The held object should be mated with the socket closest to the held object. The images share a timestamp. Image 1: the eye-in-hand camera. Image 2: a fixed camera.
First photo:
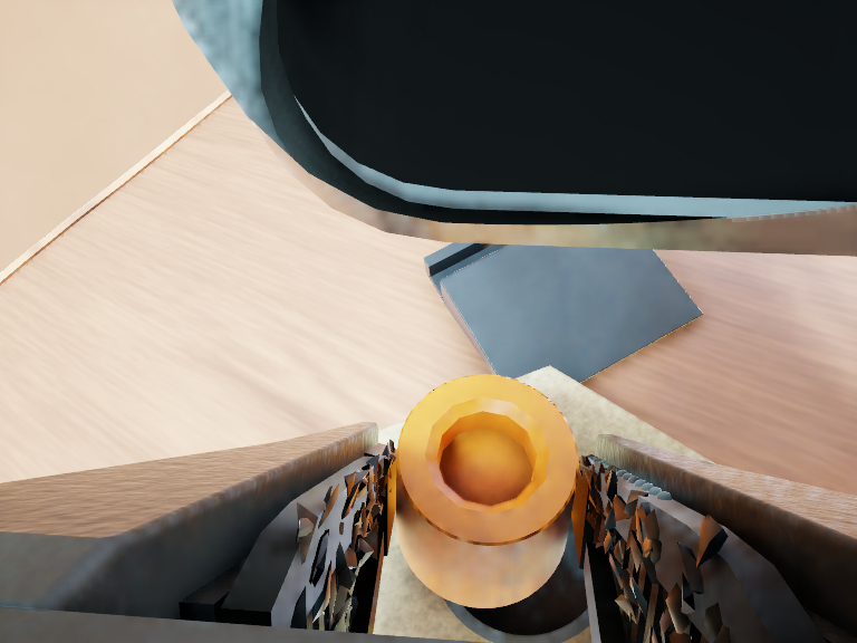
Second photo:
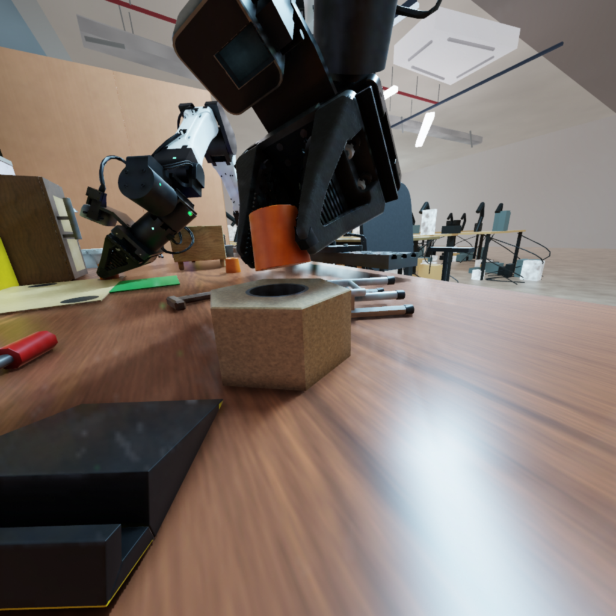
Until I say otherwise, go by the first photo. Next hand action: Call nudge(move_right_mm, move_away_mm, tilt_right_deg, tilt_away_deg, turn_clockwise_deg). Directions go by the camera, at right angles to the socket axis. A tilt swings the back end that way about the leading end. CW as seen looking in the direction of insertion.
nudge(5.2, -2.7, -9, 7, 0)
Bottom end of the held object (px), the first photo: (481, 515)
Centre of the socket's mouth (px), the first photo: (522, 545)
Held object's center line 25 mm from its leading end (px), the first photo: (486, 460)
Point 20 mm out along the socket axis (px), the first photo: (509, 504)
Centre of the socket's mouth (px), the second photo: (277, 289)
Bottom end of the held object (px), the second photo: (283, 266)
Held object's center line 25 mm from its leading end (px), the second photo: (274, 218)
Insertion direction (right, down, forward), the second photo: [0.04, 0.96, 0.29]
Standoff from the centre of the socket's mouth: 13.2 mm
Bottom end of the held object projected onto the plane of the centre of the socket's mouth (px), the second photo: (285, 290)
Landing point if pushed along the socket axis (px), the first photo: (492, 541)
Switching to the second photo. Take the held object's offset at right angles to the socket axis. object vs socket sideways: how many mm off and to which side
4.2 mm, right
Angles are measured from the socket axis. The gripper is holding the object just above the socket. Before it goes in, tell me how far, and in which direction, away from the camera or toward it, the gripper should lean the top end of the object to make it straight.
9 degrees, toward the camera
